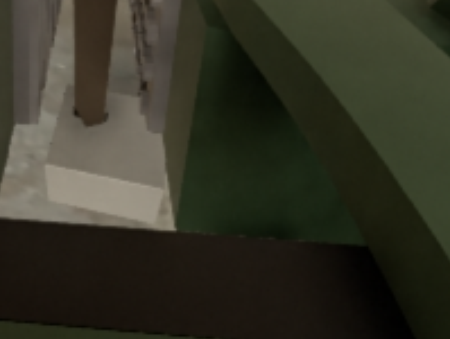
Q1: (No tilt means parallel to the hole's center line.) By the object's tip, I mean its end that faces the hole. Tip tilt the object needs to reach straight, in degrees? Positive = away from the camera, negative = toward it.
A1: +9°
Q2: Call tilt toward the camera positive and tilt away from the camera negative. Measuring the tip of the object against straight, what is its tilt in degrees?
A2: +9°
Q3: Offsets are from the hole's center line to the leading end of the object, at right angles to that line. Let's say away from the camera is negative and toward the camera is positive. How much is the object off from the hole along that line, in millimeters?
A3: +7 mm
